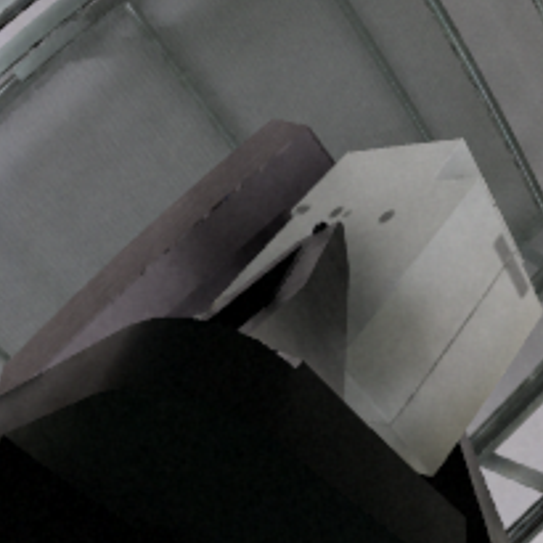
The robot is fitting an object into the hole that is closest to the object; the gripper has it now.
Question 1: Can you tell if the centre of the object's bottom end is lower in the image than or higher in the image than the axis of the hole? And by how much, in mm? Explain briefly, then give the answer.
Leading end at x=293, y=301, hole at x=219, y=361
Gap along the axis ≈ 10.8 mm
Pushed straight in, it lands at x=279, y=286
Its miss has a component of 64.1 px up in the image
Scale that way ≈ 3.63 px/mm
Offset = 64.1 / 3.63 = 17.7 mm
Final answer: 17.7 mm higher

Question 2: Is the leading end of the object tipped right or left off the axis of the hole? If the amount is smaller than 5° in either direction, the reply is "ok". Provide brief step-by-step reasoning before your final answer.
Leading end at x=293, y=301
50 mm back along its center line: x=439, y=354
If it were straight, that would be at x=392, y=407
The difference has a component of 51.7 px right
At about 5.47 px/mm, that's 51.7 / 5.47 = 9.5 mm
Its rear end leans asin(9.5 / 50) = 11° that way, so its leading end points left
Final answer: left

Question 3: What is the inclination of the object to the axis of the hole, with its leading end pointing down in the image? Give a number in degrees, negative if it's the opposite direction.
+8
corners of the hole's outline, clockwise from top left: x=64, y=410, x=285, y=208, x=367, y=311, x=167, y=489
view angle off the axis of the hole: 29°
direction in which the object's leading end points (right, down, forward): [-0.57, -0.12, 0.81]
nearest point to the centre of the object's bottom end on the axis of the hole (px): x=228, y=380
